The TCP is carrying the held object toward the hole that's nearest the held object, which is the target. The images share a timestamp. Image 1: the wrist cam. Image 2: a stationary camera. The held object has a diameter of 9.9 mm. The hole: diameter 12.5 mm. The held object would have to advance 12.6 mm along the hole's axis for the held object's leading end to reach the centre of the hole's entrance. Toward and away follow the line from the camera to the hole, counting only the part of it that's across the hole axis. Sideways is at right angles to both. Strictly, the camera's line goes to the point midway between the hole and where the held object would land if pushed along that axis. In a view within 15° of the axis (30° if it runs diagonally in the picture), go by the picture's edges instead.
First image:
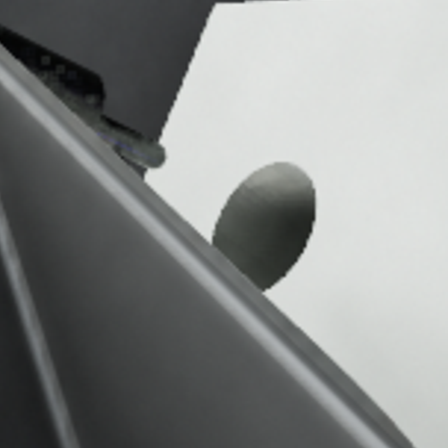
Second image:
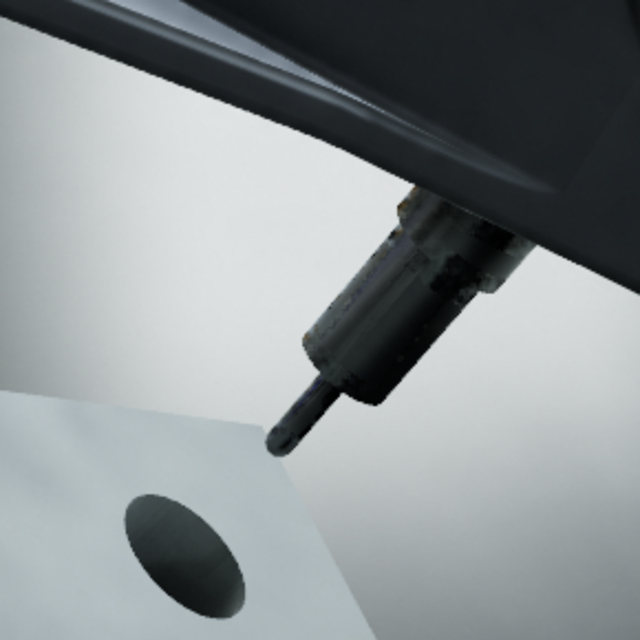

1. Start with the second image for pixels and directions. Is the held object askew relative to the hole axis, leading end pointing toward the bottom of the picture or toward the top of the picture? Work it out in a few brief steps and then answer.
Leading end at (270, 453)
20 mm back along its center line: (429, 267)
If it were straight, that would be at (441, 290)
The difference has a component of 24.8 px toward the top of the picture
At about 13.34 px/mm, that's 24.8 / 13.34 = 1.9 mm
Its tail end leans asin(1.9 / 20) = 5° that way, so its leading end points toward the bottom of the picture
Final answer: down

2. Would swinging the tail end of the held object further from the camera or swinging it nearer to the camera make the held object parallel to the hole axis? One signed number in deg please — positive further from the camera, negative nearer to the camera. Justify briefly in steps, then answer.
If it were straight, the held object would be seen about 62° from end-on
It's seen about 67° from end-on
Its tail end leans 67 - 62 = 5° further from the camera, so its leading end points nearer to the camera
Final answer: -5
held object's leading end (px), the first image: (163, 160)
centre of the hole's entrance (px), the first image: (262, 227)
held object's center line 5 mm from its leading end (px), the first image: (116, 137)
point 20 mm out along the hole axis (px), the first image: (92, 108)
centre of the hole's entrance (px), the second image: (185, 556)
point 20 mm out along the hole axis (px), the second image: (347, 403)
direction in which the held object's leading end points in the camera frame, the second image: [-0.61, 0.67, 0.42]
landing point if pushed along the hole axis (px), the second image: (170, 548)
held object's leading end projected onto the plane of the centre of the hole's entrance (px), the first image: (270, 235)
